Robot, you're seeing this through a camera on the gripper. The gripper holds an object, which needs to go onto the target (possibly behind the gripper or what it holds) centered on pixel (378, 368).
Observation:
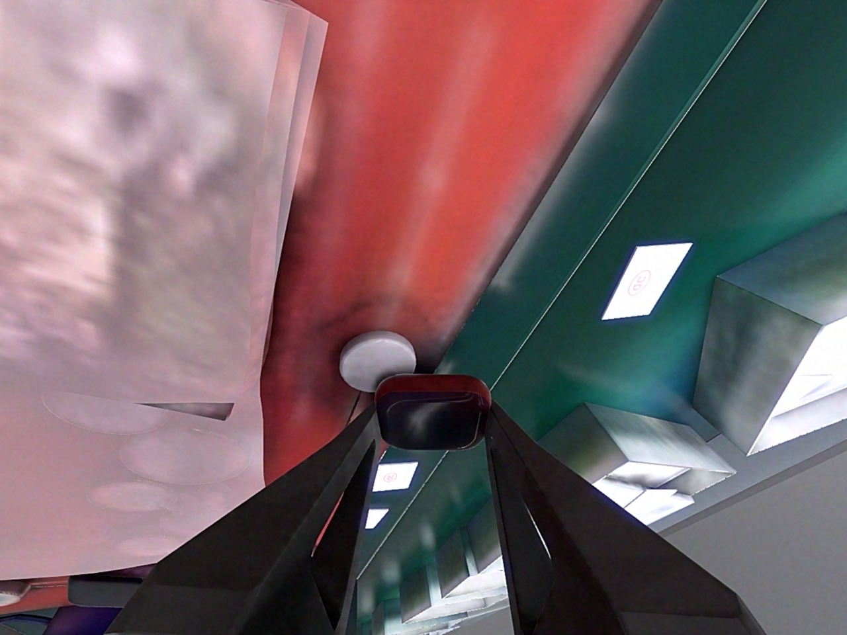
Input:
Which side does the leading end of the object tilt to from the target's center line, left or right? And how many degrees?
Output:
11° right
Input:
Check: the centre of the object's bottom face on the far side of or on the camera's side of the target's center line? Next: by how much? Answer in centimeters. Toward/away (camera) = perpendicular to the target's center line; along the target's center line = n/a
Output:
1.71 cm to the far side
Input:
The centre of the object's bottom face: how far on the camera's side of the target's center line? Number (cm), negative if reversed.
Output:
-1.71
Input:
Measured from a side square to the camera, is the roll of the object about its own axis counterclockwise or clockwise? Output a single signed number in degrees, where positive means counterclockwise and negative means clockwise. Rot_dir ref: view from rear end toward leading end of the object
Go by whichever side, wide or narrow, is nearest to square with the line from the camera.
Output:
0
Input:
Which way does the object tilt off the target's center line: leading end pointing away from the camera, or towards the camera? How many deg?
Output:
2° away
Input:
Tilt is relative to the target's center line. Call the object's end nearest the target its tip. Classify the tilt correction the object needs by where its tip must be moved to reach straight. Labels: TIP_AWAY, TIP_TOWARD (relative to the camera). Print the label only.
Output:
TIP_TOWARD
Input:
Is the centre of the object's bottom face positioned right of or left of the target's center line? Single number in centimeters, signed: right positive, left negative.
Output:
1.92
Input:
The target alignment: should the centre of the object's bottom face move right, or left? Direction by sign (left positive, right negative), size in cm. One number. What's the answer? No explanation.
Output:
1.92
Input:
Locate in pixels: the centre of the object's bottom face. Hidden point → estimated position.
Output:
(432, 401)
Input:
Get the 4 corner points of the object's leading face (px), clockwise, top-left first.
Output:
(380, 371), (485, 371), (476, 426), (388, 426)
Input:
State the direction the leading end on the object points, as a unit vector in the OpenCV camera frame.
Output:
[0.02, -0.58, 0.81]
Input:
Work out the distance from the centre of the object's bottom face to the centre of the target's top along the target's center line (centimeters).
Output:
0.74
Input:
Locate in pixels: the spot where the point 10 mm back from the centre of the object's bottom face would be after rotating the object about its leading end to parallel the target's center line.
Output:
(437, 422)
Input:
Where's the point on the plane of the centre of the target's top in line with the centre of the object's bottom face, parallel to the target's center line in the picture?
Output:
(428, 387)
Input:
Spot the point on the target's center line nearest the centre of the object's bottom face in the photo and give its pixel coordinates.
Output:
(379, 383)
